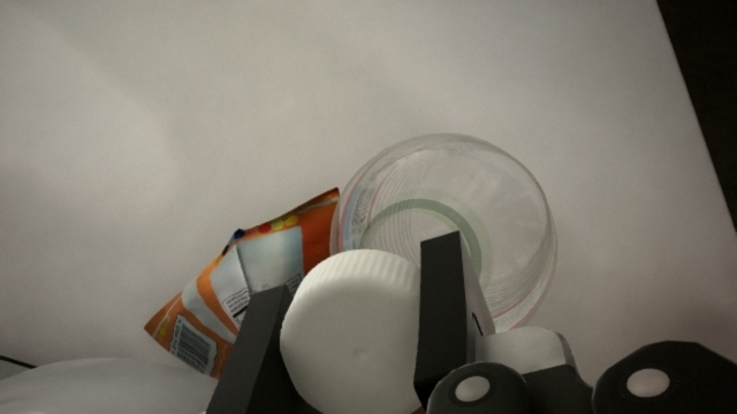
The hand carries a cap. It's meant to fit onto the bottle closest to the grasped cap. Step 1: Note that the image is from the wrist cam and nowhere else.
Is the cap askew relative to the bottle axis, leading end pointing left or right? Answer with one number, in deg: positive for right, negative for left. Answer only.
-5
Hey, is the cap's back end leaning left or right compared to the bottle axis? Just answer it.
right
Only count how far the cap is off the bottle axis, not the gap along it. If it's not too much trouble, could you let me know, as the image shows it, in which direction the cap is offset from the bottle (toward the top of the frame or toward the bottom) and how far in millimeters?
Toward the bottom of the frame, 6.7 mm
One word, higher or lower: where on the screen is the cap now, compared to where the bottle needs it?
lower
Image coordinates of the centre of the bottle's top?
(418, 261)
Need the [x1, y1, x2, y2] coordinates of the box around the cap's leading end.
[291, 249, 448, 392]
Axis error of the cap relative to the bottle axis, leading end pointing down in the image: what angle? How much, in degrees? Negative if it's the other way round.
-15
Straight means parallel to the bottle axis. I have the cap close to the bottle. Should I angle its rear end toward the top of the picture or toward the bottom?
Top
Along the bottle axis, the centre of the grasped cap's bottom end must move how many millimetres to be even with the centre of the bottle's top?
Hard to tell when looking along the axis: about 36 to 53 mm. A side view would settle it.
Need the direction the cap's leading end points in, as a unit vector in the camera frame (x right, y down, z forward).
[0.13, -0.29, 0.95]
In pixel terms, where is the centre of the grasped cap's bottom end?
(369, 323)
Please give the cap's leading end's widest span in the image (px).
158 px
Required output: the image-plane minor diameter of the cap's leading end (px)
141 px
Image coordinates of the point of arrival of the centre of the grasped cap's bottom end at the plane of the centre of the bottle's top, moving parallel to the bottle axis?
(407, 290)
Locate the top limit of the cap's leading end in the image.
(366, 249)
